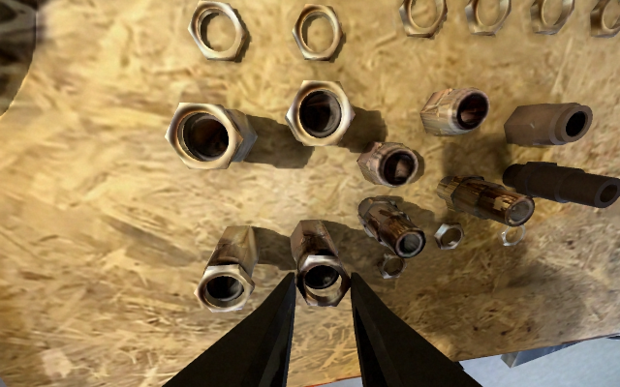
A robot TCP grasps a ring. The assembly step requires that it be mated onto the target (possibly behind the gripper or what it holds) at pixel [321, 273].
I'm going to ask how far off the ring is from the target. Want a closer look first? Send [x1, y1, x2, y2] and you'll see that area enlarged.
[270, 200, 370, 300]
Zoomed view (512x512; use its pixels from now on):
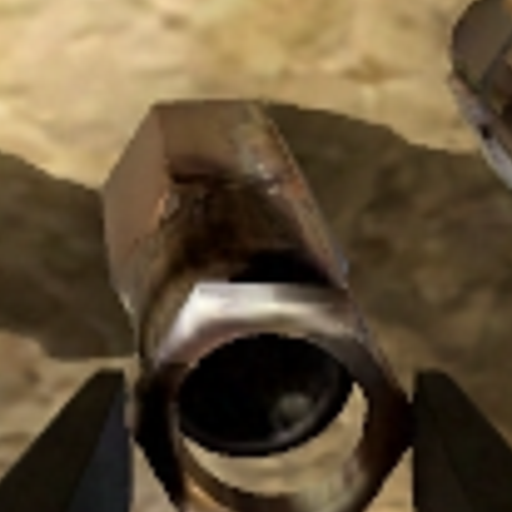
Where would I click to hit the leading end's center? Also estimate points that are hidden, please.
[269, 405]
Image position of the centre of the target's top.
[261, 377]
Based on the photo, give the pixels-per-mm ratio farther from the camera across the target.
7.8
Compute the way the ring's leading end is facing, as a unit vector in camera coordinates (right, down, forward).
[0.06, -0.12, 0.99]
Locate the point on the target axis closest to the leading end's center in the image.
[272, 418]
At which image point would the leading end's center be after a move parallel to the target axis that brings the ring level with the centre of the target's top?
[257, 364]
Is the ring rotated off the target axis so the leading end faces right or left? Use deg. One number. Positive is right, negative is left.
8
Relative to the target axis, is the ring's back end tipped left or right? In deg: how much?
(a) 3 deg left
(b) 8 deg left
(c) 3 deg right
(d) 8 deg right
b
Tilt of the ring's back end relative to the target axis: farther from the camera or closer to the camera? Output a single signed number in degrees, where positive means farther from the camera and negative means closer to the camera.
-13
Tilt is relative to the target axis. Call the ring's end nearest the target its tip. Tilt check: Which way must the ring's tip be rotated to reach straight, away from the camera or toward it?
The tip must be rotated 13° toward the camera.
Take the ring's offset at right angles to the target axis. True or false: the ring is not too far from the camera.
True
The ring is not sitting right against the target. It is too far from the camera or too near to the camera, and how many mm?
Too near to the camera, by 2 mm.
